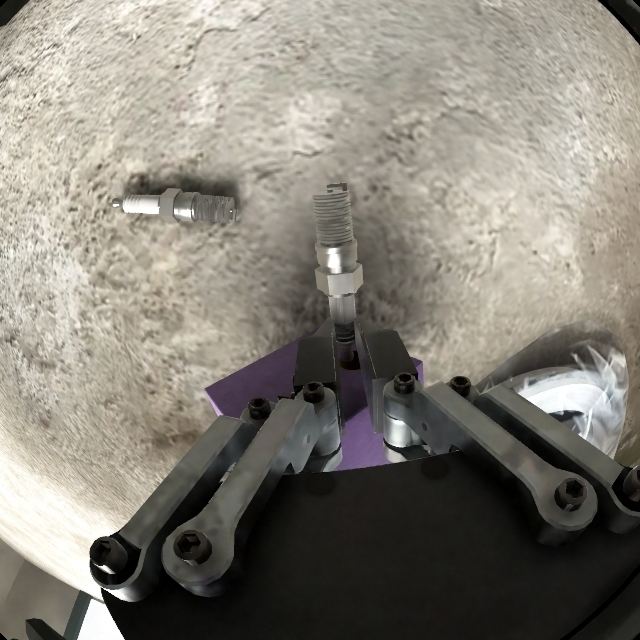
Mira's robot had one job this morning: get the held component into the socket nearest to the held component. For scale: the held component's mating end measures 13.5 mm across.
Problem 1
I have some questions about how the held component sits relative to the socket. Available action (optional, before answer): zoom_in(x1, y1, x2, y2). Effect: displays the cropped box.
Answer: zoom_in(270, 270, 400, 400)
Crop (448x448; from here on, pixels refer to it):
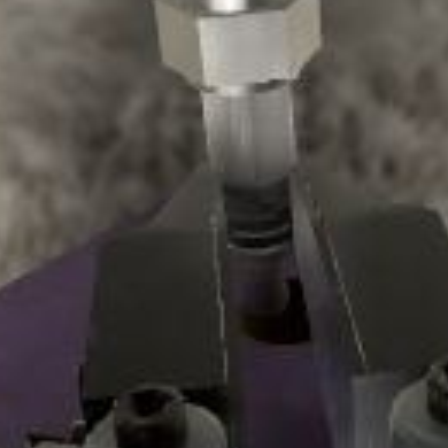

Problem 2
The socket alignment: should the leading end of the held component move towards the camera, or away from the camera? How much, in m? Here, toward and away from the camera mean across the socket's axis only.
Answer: 0.000 m

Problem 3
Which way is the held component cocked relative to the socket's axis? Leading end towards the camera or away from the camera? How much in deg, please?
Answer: Away, 5.0°

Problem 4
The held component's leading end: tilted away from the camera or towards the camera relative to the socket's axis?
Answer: Away

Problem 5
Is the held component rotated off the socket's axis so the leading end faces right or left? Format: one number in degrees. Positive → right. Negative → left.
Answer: -5.2

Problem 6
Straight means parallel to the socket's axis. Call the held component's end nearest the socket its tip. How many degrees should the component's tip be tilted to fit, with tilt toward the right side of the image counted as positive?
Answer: 5.2°

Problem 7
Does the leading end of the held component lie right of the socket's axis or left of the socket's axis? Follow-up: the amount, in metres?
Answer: Left, 0.004 m

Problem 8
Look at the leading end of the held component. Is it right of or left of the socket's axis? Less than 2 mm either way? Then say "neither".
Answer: Left
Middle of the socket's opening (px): (297, 309)
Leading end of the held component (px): (265, 304)
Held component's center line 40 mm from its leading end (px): (239, 22)
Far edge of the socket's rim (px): (290, 278)
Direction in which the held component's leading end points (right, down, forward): [0.12, 0.86, 0.49]
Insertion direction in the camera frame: [0.21, 0.89, 0.41]
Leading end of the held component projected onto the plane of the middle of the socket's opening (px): (267, 313)
